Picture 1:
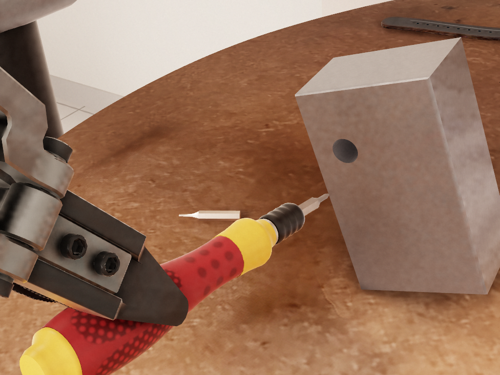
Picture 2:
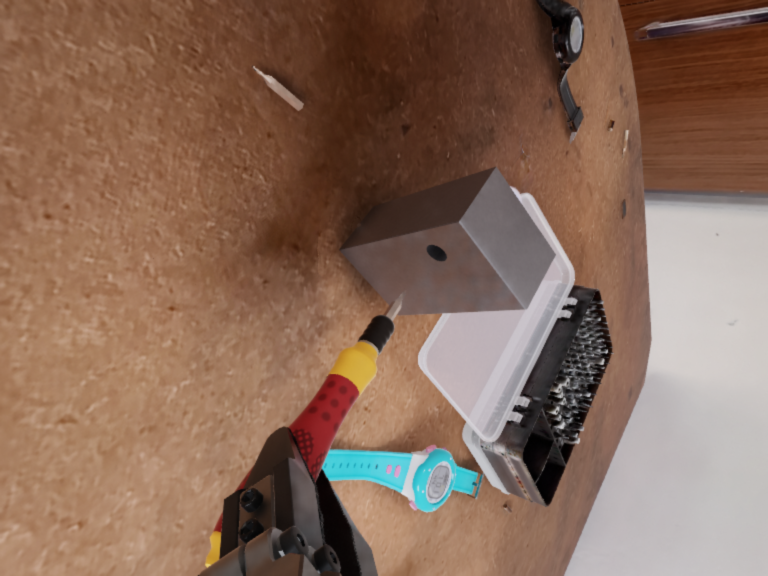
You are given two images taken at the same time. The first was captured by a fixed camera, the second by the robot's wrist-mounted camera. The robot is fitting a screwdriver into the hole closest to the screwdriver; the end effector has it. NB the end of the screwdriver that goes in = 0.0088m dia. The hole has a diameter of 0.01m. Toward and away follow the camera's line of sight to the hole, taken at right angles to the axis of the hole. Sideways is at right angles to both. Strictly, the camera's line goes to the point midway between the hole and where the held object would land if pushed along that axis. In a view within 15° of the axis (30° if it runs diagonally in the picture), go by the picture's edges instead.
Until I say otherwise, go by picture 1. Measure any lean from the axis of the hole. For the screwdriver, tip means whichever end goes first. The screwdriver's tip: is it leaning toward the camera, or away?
away
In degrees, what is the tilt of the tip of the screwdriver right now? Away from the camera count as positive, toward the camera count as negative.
+3°
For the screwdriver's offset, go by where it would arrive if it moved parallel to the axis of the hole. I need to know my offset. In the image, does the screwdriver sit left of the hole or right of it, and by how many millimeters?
Right of it, 5.2 mm
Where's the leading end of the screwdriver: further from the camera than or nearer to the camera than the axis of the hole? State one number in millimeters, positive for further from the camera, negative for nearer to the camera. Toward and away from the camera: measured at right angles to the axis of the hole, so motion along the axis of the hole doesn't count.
2.9
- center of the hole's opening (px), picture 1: (345, 151)
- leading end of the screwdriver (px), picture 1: (328, 194)
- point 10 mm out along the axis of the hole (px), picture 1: (333, 164)
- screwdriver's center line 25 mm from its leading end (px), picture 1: (285, 220)
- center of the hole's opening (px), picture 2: (436, 253)
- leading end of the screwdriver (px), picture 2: (405, 290)
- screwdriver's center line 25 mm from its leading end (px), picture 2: (379, 330)
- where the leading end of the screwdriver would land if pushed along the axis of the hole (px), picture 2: (429, 256)
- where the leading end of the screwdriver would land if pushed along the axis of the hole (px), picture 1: (352, 164)
